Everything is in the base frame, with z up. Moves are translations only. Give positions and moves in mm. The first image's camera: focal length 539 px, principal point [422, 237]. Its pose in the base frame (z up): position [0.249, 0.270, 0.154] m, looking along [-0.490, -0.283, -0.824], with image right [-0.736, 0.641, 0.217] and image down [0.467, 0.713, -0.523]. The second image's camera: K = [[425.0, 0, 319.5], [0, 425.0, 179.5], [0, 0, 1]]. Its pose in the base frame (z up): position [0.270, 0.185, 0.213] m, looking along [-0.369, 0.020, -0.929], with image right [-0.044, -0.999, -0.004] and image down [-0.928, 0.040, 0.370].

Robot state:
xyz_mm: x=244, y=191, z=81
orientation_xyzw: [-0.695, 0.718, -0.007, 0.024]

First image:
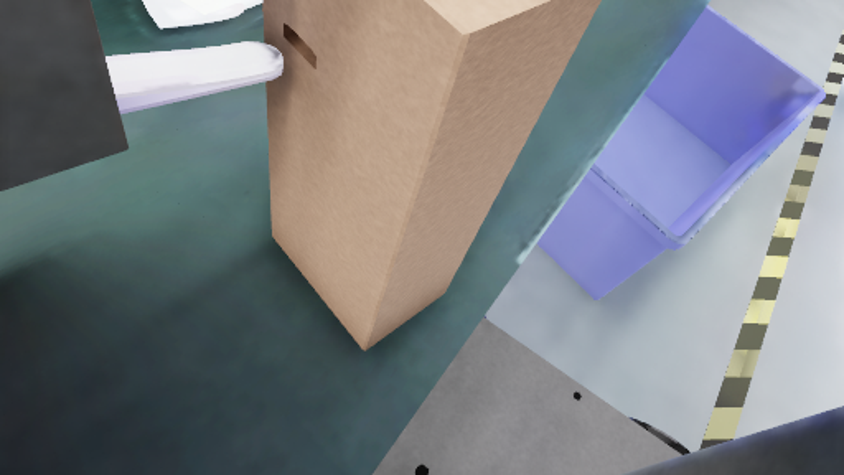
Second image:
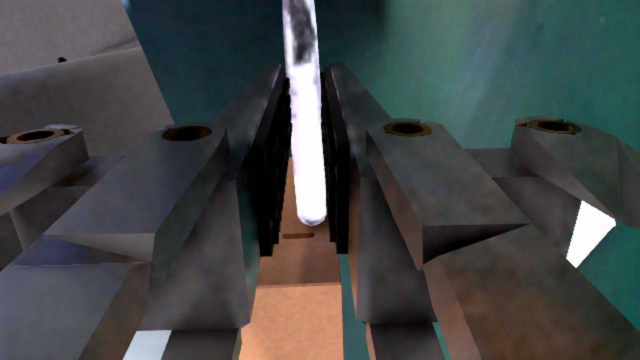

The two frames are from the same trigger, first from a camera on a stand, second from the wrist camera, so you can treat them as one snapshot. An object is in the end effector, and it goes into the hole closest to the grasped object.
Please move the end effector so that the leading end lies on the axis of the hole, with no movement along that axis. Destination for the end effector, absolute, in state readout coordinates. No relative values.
x=244, y=196, z=87
